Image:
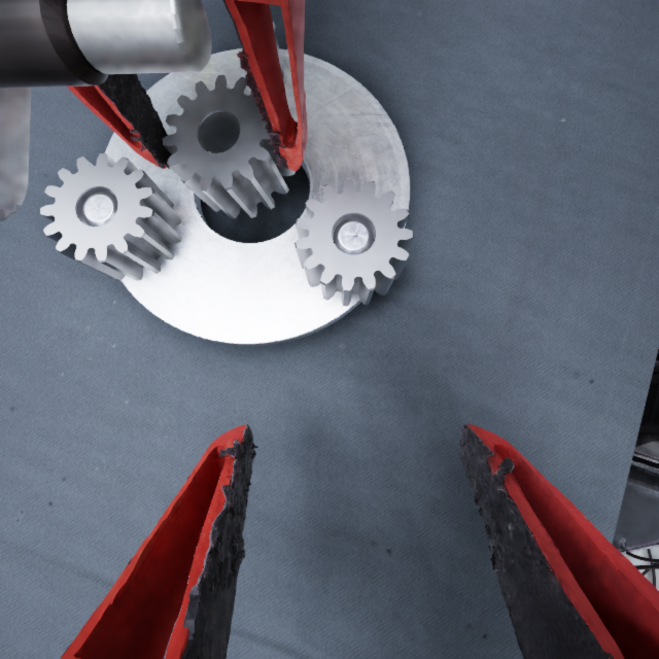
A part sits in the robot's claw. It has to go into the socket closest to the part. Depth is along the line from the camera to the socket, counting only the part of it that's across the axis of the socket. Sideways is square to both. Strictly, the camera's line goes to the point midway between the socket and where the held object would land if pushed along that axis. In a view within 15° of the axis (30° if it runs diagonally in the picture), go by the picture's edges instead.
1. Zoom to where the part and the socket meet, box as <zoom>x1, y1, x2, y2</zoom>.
<zoom>160, 110, 360, 310</zoom>
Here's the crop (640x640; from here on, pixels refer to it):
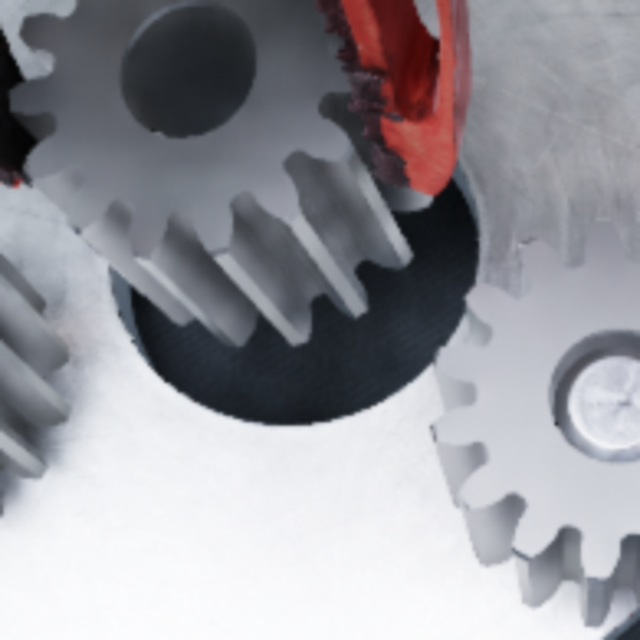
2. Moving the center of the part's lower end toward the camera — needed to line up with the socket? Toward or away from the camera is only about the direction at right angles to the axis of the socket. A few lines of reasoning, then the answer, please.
Leading end at x=273, y=189, socket at x=294, y=246
Gap along the axis ≈ 9.9 mm
Pushed straight in, it lands at x=290, y=229
Its miss has a component of 16.2 px away from the camera
Scale that way ≈ 6.85 px/mm
Offset = 16.2 / 6.85 = 2.4 mm
Answer: Yes
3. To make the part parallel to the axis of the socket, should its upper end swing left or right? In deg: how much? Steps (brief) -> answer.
Leading end at x=273, y=189
20 mm back along its center line: x=209, y=99
If it were straight, that would be at x=230, y=90
The difference has a component of 22.9 px left
At about 8.91 px/mm, that's 22.9 / 8.91 = 2.6 mm
Its upper end leans asin(2.6 / 20) = 7° that way, so its leading end points right
Answer: 7° right
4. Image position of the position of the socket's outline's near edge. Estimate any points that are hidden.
x=365, y=409
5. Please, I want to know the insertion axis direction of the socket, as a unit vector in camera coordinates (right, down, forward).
[0.02, 0.14, 0.99]
